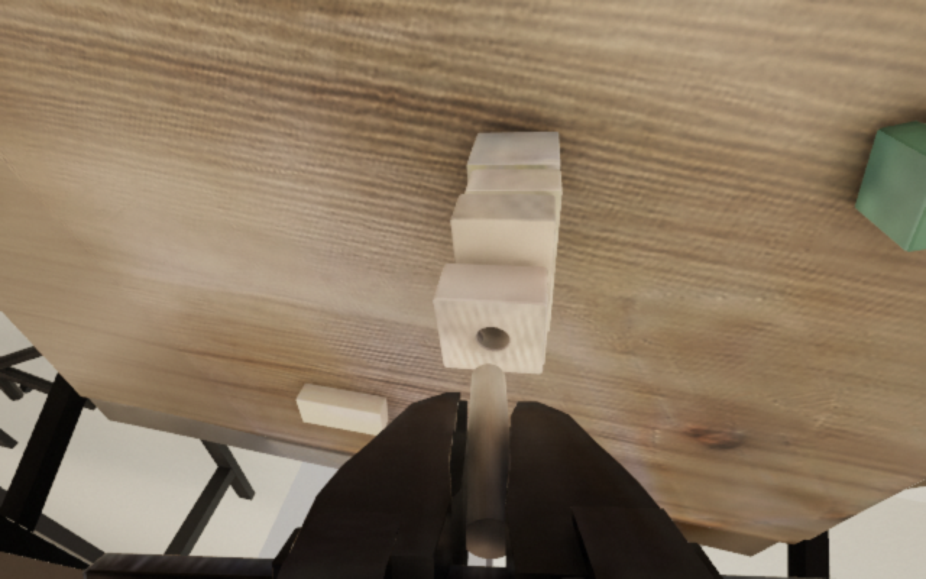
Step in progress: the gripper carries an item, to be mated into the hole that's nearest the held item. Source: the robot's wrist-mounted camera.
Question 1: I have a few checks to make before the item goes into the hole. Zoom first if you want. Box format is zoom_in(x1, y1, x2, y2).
zoom_in(350, 280, 580, 510)
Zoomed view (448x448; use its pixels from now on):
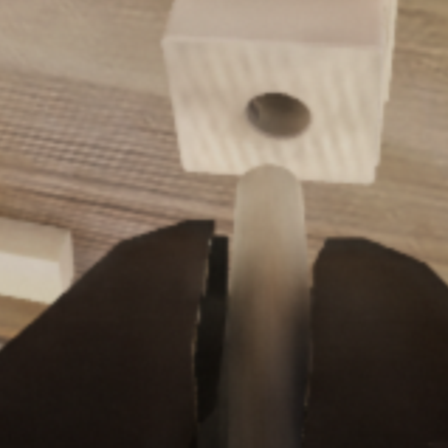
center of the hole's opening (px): [277, 118]
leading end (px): [269, 191]
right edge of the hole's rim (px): [310, 122]
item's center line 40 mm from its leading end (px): [270, 430]
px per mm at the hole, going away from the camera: 4.6
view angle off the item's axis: 33°
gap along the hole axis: 10 mm
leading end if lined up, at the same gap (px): [270, 171]
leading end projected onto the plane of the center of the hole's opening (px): [276, 138]
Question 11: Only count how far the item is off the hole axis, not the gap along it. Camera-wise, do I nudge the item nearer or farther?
nearer
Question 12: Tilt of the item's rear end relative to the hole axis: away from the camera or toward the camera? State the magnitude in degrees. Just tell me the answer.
toward, 21°
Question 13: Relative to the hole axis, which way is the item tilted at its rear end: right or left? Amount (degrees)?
right, 4°
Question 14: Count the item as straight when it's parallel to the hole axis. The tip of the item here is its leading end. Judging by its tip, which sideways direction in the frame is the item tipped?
Left
